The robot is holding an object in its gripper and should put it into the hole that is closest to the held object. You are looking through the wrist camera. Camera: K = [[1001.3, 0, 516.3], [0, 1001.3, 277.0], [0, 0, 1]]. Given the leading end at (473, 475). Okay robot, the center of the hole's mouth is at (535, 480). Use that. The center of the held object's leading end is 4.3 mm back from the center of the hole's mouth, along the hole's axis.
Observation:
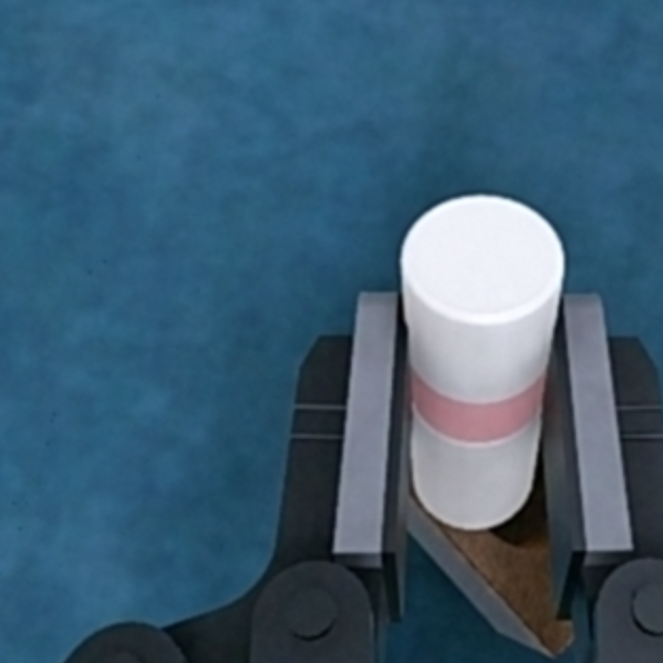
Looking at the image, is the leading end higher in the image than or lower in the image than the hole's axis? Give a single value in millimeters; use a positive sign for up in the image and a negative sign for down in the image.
0.4

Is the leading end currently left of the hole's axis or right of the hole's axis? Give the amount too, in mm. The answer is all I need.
11.6 mm left

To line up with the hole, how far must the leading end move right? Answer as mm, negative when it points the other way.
11.6

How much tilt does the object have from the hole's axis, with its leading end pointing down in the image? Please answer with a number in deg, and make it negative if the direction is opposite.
21.9

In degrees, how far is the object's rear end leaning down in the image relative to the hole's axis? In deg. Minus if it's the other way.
-21.9

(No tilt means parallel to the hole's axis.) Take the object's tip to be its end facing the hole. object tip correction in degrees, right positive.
-7.1

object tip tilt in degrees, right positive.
7.1
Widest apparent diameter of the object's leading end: 119 px
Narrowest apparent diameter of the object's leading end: 108 px
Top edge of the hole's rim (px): (535, 412)
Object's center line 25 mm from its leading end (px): (476, 400)
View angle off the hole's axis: 12.6°
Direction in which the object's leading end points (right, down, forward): [-0.06, 0.60, 0.80]
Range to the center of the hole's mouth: 17.8 cm
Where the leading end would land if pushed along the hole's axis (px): (469, 476)
